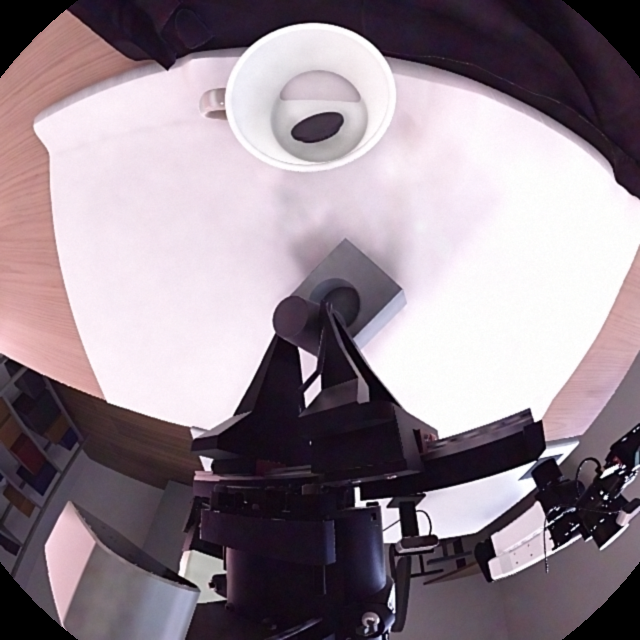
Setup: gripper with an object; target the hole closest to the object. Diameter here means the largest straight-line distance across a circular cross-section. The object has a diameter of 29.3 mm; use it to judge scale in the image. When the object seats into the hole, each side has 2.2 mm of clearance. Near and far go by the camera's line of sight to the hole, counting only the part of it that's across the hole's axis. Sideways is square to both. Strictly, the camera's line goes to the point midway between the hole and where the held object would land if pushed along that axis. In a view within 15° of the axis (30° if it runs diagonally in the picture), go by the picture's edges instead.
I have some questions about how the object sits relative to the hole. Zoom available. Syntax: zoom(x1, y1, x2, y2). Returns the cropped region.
zoom(200, 260, 410, 470)
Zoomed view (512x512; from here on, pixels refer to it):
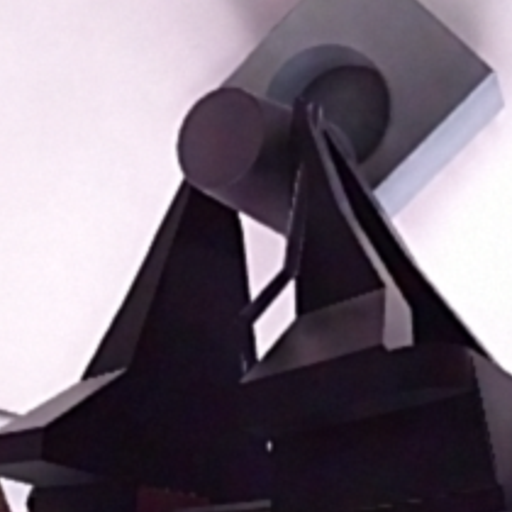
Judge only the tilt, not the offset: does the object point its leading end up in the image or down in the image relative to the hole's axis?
Down
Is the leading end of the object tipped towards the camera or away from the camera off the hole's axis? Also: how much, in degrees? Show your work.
If it were straight, the object would be seen about 21° from end-on
It's seen about 32° from end-on
Its tail end leans 32 - 21 = 11° away from the camera, so its leading end points towards the camera
Answer: Towards, 11°
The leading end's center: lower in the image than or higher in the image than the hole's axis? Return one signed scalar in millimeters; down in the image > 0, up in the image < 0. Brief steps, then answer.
Leading end at [301, 177], hole at [324, 109]
Gap along the axis ≈ 5.7 mm
Pushed straight in, it lands at [309, 179]
Its miss has a component of 70.1 px down in the image
Scale that way ≈ 4.03 px/mm
Offset = 70.1 / 4.03 = 17.4 mm
Answer: 17.4
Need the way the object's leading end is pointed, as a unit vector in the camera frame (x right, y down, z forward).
[0.49, 0.26, 0.83]
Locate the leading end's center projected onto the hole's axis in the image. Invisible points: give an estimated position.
[317, 104]
